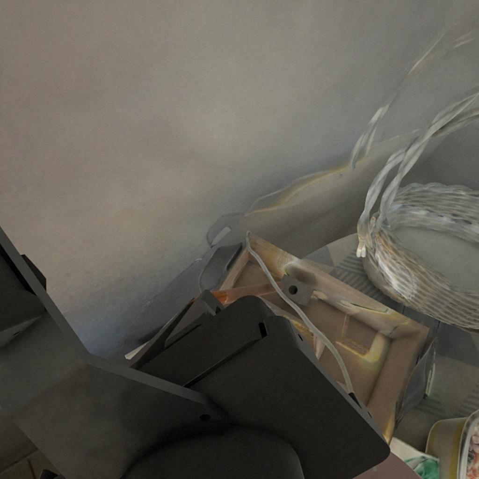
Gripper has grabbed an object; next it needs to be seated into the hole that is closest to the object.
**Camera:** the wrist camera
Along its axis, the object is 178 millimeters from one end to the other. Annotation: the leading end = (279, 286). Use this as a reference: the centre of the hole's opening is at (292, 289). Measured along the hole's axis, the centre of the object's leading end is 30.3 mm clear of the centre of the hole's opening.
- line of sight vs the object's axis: 17°
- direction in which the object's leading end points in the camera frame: [0.39, 0.07, 0.92]
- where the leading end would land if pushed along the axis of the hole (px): (290, 289)
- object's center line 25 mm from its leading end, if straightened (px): (269, 282)
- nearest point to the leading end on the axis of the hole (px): (282, 286)
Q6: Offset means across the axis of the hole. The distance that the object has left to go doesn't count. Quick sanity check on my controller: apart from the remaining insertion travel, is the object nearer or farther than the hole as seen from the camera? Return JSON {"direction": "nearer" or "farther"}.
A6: {"direction": "farther"}
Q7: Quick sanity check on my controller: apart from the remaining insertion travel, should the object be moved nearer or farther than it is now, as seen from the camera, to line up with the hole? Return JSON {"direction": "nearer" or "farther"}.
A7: {"direction": "nearer"}
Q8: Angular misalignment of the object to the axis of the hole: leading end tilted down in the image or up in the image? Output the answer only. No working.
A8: up
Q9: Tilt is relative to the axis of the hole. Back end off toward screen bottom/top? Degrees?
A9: Toward screen bottom, 8°
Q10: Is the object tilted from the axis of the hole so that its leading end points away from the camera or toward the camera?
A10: away
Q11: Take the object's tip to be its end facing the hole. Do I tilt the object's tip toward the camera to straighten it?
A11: Yes.
